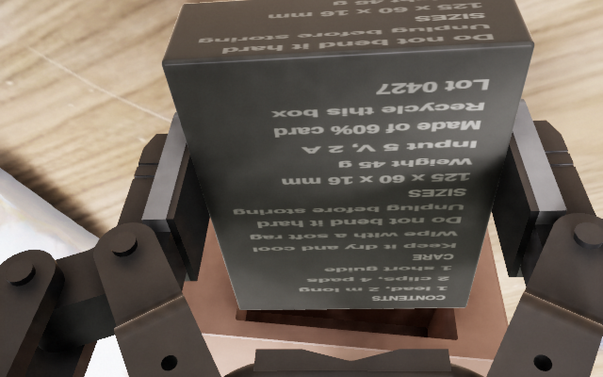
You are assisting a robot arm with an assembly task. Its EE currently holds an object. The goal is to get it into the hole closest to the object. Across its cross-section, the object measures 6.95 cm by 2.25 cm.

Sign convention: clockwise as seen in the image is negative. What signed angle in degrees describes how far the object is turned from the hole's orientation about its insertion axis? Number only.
2
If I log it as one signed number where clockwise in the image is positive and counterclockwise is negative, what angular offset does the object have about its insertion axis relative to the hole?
-2°
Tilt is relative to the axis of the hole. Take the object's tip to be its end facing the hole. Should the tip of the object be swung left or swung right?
It should be swung left.
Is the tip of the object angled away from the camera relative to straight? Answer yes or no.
yes
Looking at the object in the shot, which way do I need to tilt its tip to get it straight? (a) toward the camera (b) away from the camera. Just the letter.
a
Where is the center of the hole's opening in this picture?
(346, 297)
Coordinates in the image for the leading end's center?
(350, 278)
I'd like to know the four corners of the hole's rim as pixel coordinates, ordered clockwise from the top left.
(245, 258), (449, 277), (458, 340), (235, 320)
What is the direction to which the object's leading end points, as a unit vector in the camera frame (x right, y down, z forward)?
[0.08, 0.68, 0.73]
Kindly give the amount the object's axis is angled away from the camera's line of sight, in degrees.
33°
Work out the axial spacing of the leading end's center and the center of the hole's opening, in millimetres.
10.2 mm
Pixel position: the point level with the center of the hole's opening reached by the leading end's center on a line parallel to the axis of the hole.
(346, 296)
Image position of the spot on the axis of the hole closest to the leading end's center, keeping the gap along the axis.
(350, 280)
